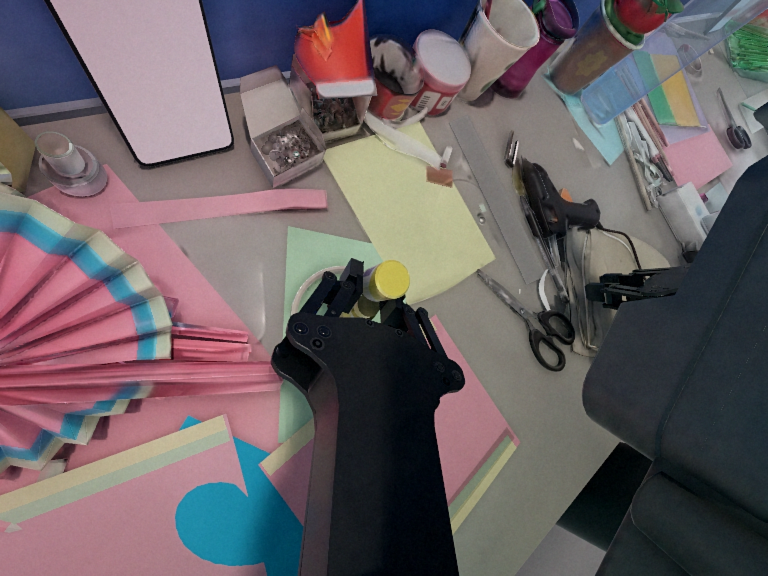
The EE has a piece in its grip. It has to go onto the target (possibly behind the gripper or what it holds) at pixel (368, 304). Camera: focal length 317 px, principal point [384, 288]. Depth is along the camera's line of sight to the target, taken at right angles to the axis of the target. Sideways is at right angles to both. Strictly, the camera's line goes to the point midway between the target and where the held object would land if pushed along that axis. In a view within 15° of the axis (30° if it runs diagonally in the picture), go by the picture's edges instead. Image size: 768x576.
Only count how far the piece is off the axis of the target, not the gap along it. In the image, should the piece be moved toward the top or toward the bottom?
Bottom
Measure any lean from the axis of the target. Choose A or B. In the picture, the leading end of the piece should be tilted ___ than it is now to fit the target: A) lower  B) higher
A
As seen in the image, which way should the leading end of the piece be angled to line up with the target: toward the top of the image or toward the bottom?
bottom
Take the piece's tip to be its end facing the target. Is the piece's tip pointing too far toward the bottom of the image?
No
